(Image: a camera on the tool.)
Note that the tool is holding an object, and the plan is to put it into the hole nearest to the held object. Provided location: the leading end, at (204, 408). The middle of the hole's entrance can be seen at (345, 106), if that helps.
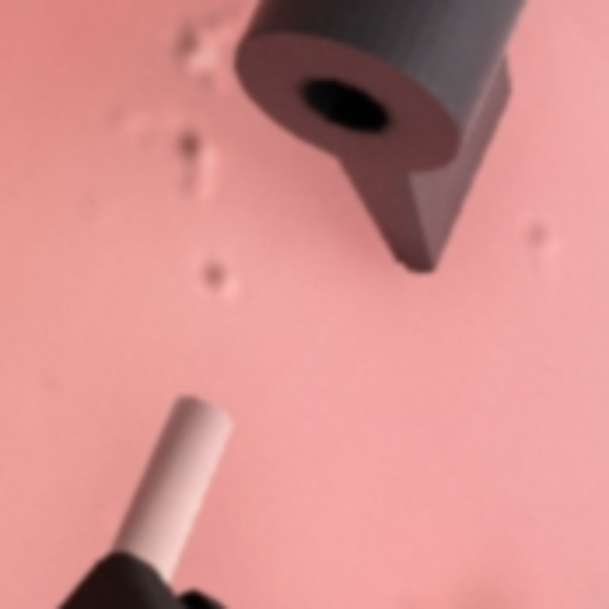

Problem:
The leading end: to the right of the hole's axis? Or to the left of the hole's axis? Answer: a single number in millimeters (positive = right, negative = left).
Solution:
0

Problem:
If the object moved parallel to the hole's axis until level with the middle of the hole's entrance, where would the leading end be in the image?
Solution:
(343, 105)

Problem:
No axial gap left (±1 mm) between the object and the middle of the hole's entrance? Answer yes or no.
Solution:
No

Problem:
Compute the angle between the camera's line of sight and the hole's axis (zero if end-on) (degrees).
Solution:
64.3°

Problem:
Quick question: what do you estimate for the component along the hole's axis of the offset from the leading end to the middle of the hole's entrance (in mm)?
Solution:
28 mm

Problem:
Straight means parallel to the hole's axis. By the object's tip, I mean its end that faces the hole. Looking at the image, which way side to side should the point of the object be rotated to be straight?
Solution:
Right

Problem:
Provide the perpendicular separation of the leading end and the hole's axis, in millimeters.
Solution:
0 mm

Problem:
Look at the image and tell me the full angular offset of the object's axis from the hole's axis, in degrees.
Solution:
2.9°
